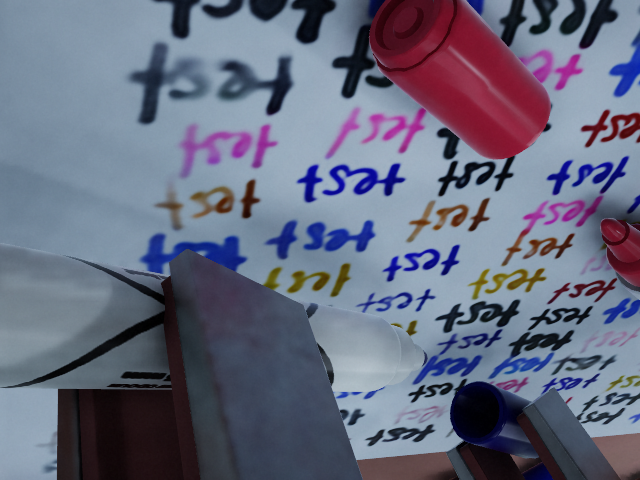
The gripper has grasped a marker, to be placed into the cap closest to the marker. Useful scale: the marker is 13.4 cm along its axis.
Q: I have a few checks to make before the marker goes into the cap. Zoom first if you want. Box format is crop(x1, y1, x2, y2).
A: crop(350, 240, 590, 480)
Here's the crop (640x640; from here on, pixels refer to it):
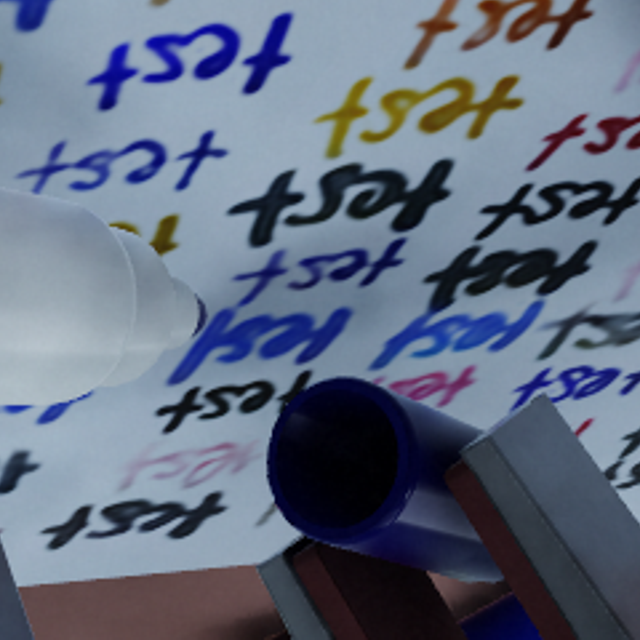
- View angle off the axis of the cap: 31°
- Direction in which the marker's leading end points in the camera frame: [0.55, 0.17, 0.82]
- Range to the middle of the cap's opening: 20.7 cm
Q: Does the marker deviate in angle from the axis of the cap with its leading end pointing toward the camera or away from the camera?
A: Away
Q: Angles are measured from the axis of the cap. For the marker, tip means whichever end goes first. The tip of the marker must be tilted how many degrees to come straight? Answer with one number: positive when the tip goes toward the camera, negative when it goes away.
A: +10°
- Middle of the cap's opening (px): (335, 458)
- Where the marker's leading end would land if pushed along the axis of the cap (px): (369, 385)
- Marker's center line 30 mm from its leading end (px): (27, 298)
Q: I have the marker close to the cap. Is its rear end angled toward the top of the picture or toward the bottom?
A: Bottom
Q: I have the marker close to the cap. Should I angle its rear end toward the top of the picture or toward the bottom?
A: Top
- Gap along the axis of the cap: 30.5 mm
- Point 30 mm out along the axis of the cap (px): (165, 398)
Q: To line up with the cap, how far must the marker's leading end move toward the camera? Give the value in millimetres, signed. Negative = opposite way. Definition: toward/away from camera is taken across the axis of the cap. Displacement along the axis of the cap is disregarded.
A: -0.9
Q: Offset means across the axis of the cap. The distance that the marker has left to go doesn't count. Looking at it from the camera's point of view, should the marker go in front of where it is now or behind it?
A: behind
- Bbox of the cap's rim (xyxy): [275, 389, 398, 528]
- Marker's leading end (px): (200, 316)
